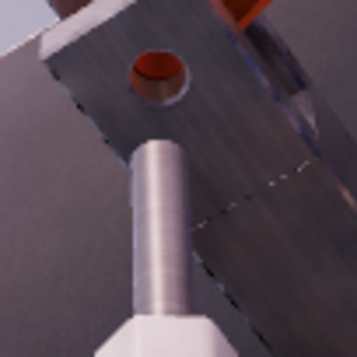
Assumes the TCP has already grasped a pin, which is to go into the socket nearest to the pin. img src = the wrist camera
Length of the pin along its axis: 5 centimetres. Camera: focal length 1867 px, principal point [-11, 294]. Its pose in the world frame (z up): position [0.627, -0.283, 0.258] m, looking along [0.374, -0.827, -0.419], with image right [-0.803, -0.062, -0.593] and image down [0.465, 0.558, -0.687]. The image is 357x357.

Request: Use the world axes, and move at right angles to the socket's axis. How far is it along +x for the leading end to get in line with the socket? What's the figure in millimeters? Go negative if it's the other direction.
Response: 0
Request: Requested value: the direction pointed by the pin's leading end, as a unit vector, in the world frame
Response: [-0.13, -0.97, 0.21]
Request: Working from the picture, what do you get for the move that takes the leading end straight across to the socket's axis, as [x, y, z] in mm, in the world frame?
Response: [0.0, 0.0, -0.2]
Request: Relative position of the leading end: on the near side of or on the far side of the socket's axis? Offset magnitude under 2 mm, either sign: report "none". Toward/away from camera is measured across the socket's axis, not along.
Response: none
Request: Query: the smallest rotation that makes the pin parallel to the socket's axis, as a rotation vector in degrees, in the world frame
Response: [12, 0, 7]
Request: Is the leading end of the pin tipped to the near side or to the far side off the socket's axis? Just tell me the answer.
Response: Near side
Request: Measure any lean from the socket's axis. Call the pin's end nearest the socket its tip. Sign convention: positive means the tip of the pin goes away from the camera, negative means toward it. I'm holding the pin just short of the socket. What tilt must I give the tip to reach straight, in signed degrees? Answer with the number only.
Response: 14
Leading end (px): [159, 154]
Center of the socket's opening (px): [158, 77]
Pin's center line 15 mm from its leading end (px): [163, 256]
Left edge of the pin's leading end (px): [131, 155]
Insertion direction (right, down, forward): [0.06, -0.56, 0.83]
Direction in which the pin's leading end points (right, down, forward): [0.04, -0.74, 0.67]
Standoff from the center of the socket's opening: 18 mm
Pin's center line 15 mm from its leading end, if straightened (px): [161, 228]
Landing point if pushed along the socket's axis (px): [157, 76]
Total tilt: 14°
